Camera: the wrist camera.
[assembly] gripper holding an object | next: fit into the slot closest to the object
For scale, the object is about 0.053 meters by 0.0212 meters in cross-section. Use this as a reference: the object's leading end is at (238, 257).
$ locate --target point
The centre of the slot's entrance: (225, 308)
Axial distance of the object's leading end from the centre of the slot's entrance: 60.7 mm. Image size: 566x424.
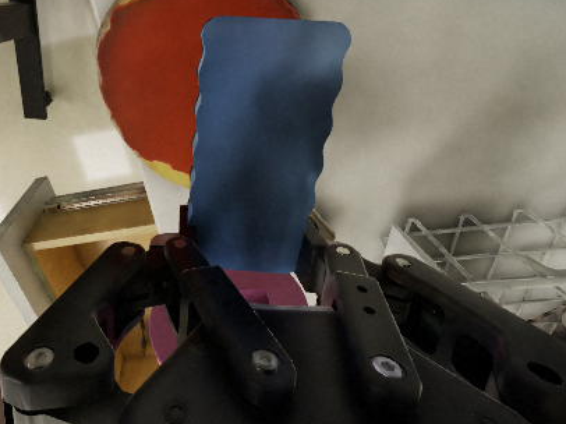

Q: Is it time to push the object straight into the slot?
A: No. Swing the object's back end 17 degrees left and 5 degrees towards the camera, pivoting on its leading end. Shift the object 13 mm left and 22 mm away from the camera. Then slide it straight in.
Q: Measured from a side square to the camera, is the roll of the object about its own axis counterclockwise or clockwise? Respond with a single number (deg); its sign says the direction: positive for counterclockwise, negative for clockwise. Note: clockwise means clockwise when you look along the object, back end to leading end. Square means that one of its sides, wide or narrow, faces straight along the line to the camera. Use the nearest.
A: +12
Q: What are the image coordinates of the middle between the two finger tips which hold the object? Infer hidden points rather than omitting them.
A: (236, 224)
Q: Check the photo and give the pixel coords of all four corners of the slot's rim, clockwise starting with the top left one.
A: (182, 297), (266, 287), (274, 320), (180, 330)
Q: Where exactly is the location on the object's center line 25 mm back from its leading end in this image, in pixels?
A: (244, 212)
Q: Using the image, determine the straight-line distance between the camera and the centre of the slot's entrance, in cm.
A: 22.9 cm
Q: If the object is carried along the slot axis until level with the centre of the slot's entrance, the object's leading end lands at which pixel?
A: (254, 336)
